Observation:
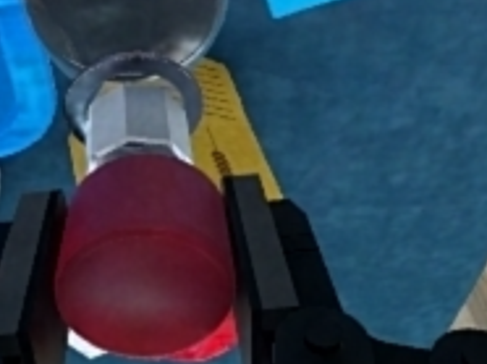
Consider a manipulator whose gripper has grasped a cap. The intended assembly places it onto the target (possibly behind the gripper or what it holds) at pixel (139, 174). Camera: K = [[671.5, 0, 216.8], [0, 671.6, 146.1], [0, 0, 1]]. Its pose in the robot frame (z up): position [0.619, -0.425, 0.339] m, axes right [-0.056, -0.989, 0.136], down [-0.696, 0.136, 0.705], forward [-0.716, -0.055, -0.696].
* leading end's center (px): [147, 220]
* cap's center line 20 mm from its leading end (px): [146, 295]
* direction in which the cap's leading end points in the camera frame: [-0.07, -0.51, 0.86]
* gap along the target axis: 0.0227 m
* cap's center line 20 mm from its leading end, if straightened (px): [155, 314]
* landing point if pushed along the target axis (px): [141, 136]

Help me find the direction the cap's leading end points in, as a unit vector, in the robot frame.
[-0.25, -0.04, -0.97]

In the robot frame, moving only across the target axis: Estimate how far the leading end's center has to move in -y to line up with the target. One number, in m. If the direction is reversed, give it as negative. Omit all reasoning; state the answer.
-0.0019

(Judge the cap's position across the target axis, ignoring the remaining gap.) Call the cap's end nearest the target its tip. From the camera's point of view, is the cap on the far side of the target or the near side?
The near side

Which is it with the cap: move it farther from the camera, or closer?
Move it farther from the camera, 11.7 mm.

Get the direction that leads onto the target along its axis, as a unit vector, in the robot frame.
[0.00, 0.00, -1.00]

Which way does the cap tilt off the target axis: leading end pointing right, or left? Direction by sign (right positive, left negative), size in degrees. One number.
4

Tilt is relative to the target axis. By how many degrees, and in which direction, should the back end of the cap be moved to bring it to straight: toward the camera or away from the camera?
14°, away from the camera
